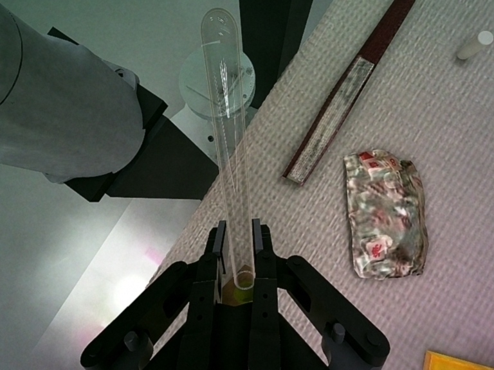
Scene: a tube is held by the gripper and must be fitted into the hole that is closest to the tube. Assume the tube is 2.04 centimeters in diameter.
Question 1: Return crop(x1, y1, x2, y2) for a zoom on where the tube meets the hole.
crop(190, 180, 340, 330)
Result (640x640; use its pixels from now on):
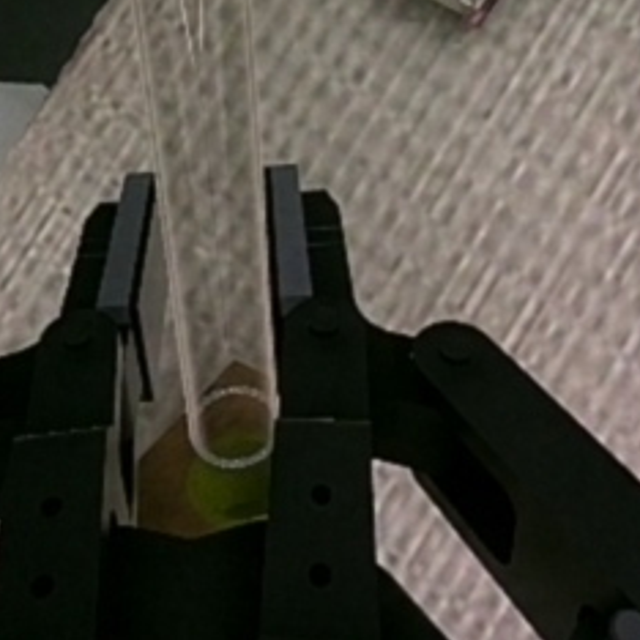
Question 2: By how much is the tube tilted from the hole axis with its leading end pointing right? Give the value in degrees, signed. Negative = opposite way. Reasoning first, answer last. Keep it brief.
Leading end at (235, 427)
50 mm back along its center line: (217, 251)
If it were straight, that would be at (215, 239)
The difference has a component of 1.0 px right
At about 5.08 px/mm, that's 1.0 / 5.08 = 0.2 mm
Its rear end leans asin(0.2 / 50) = 0° that way
So: 0
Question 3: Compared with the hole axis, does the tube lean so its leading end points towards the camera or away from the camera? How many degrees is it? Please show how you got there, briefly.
If it were straight, the tube would be seen about 43° from end-on
It's seen about 39° from end-on
Its rear end leans 43 - 39 = 4° towards the camera, so its leading end points away from the camera
So: Away, 4°
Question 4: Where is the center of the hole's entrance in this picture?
(244, 478)
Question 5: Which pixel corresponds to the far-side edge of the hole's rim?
(240, 440)
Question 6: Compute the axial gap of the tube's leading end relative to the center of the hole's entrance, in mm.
17.9 mm
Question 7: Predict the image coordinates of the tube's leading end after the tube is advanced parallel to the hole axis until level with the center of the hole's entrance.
(241, 485)
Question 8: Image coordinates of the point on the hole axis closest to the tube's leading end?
(238, 419)
